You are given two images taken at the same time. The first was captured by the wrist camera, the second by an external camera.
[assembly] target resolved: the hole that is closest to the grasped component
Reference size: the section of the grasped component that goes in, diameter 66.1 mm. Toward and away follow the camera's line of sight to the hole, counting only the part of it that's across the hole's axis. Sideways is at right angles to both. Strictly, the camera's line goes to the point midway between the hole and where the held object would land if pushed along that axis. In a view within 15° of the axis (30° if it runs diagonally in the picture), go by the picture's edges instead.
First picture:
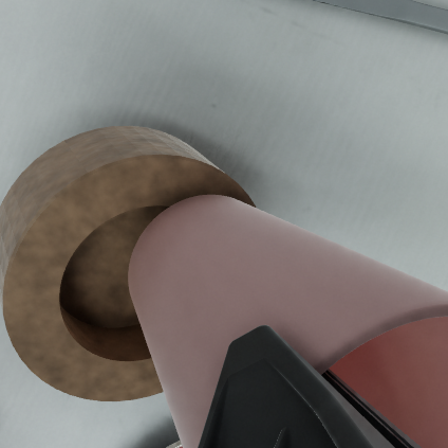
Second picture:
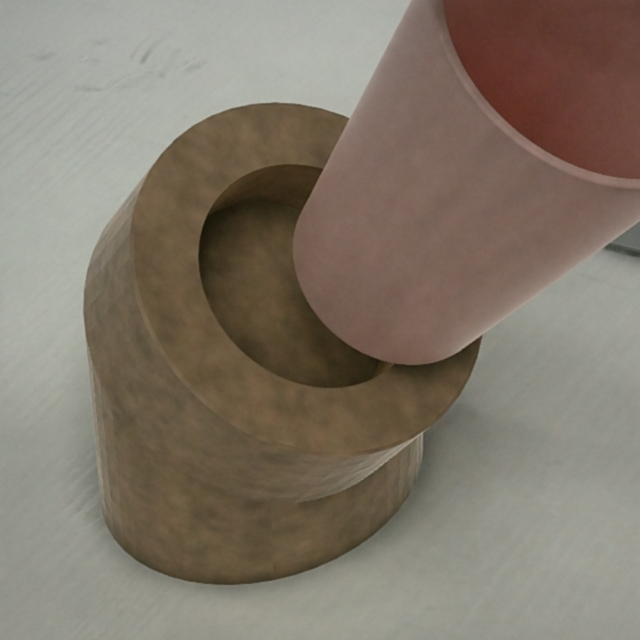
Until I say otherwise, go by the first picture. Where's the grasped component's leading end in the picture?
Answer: [201, 266]

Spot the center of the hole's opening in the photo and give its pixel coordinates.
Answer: [147, 286]

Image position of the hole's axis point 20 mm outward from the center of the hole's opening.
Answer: [164, 312]

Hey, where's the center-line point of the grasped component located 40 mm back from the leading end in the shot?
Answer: [242, 310]

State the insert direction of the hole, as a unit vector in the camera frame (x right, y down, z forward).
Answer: [-0.42, -0.37, 0.83]

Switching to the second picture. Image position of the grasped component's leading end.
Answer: [389, 271]

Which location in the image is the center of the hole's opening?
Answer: [312, 274]

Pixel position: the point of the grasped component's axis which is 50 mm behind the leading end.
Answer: [463, 185]

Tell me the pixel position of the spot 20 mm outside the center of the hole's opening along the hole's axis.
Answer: [340, 246]

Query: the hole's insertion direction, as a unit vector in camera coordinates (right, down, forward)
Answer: [-0.39, 0.37, 0.84]

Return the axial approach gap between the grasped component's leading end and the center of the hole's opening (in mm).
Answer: 4.2 mm

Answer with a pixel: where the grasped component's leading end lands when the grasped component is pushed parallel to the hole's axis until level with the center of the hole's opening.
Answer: [383, 276]

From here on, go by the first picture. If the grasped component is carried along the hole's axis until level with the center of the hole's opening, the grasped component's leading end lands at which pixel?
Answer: [197, 261]

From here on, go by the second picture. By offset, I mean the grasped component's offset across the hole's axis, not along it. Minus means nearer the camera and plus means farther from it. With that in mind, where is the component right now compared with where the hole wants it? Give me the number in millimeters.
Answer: +16.9 mm

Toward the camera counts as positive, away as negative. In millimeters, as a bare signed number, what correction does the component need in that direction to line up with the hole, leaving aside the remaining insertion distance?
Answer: 16.9

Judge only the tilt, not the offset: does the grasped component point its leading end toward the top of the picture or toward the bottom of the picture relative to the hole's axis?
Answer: Down

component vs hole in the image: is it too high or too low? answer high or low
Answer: low

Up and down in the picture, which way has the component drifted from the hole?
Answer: Down
